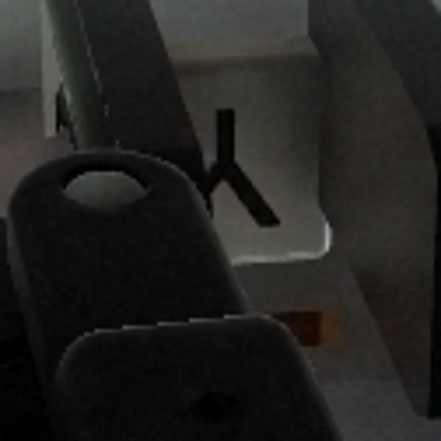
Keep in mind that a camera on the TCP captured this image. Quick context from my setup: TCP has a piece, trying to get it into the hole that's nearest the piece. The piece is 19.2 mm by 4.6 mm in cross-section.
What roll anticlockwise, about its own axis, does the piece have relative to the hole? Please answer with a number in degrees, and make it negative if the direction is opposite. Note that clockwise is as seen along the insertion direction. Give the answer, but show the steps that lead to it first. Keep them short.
Across its leading end, its midline runs from (102, 264) to (326, 248)
Matched to the hole, that would run from (102, 262) to (327, 250)
So it's rolled about 1° anticlockwise
Final answer: +1

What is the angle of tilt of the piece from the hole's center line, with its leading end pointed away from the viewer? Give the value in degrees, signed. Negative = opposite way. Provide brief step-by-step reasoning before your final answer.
If it were straight, the piece would be seen about 61° from end-on
It's seen about 60° from end-on
Its back end leans 61 - 60 = 1° toward the viewer, so its leading end points away from the viewer
Final answer: +1

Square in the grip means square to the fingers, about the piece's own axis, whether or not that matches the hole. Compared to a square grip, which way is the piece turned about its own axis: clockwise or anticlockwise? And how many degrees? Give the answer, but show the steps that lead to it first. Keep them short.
Across its leading end, its midline runs from (102, 264) to (326, 248)
Square in the fingers, that would run from (102, 263) to (327, 249)
So it's rolled about 1° anticlockwise
Final answer: 1° anticlockwise

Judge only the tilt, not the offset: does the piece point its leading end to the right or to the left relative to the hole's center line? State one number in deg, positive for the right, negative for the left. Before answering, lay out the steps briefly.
Leading end at (215, 256)
10 mm back along its center line: (216, 151)
If it were straight, that would be at (213, 149)
The difference has a component of 2.7 px to the right
At about 12.16 px/mm, that's 2.7 / 12.16 = 0.2 mm
Its back end leans asin(0.2 / 10) = 1° that way, so its leading end points to the left
Final answer: -1

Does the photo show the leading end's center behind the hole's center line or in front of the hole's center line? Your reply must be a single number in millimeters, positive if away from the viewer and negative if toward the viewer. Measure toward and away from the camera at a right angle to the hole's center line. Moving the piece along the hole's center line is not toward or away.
-2.7

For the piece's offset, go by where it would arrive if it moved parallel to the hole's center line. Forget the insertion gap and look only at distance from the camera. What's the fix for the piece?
Move it away from the camera.

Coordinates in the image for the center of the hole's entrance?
(211, 335)

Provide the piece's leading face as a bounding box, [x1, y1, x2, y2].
[98, 235, 333, 278]

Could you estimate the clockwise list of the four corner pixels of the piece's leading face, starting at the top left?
(98, 250), (320, 235), (333, 262), (106, 278)

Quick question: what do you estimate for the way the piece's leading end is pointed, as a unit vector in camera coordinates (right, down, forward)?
[0.04, 0.93, 0.36]

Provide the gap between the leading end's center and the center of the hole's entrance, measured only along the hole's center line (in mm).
9.2
